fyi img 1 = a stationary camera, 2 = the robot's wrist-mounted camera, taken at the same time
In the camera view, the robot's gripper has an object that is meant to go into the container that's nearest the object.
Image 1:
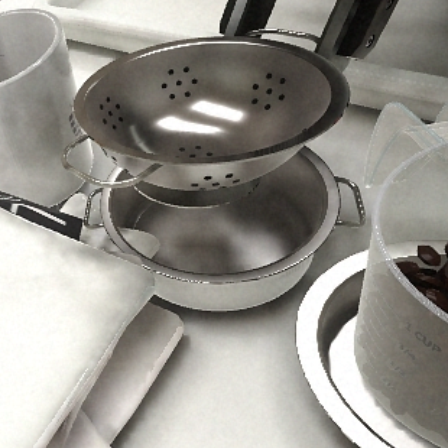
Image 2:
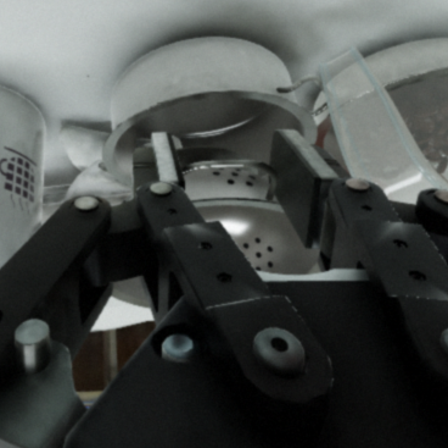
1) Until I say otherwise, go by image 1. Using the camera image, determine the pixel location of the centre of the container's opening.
[207, 193]
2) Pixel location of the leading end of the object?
[191, 168]
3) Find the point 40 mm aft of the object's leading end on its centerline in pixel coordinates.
[196, 91]
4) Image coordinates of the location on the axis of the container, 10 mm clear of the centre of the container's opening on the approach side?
[207, 179]
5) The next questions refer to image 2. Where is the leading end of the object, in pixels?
[195, 183]
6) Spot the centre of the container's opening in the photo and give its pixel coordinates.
[207, 153]
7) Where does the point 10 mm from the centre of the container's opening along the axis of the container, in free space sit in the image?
[209, 172]
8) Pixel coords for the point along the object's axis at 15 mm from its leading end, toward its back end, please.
[199, 211]
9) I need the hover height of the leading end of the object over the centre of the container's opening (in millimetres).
15 mm
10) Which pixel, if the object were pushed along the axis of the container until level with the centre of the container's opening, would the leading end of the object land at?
[191, 155]
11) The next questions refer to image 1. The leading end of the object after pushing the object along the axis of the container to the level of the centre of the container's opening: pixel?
[192, 189]
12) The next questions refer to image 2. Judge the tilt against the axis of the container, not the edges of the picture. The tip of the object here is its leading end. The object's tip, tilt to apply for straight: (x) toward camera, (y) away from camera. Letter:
x
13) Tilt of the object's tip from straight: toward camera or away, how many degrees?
Away, 9°
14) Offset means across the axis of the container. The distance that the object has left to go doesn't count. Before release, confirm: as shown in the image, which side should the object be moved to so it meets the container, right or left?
Right
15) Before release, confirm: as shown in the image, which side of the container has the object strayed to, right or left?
Left
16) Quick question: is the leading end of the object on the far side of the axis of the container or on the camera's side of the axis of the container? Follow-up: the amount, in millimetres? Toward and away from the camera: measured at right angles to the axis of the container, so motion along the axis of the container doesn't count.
0 mm
